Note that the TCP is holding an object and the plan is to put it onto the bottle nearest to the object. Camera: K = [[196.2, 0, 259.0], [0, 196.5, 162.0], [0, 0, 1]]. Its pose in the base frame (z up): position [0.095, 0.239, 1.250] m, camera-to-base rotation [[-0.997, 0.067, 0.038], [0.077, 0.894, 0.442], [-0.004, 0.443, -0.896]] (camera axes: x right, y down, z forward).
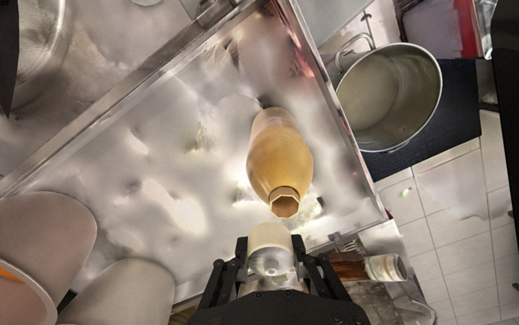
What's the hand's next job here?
Shift the object 17 mm right and 4 mm towards the camera. Then guide it straight on.

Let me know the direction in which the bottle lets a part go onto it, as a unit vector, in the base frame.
[0.00, 0.00, -1.00]

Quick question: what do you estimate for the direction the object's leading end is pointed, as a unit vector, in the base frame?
[0.00, -0.02, -1.00]

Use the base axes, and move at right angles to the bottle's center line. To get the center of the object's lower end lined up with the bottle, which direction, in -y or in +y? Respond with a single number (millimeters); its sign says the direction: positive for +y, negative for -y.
-5
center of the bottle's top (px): (285, 207)
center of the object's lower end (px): (269, 237)
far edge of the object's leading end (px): (271, 251)
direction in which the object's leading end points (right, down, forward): [0.00, -0.46, 0.89]
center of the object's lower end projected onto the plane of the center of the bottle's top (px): (268, 211)
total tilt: 1°
